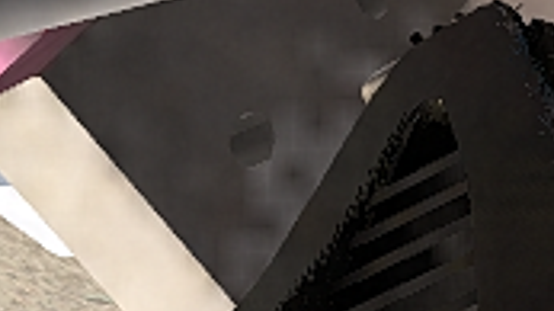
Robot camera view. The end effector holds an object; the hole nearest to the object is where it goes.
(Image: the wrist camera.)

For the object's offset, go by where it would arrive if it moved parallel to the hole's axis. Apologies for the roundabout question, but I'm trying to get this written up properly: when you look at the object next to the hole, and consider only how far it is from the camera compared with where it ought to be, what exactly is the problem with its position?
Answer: It's too far from the camera
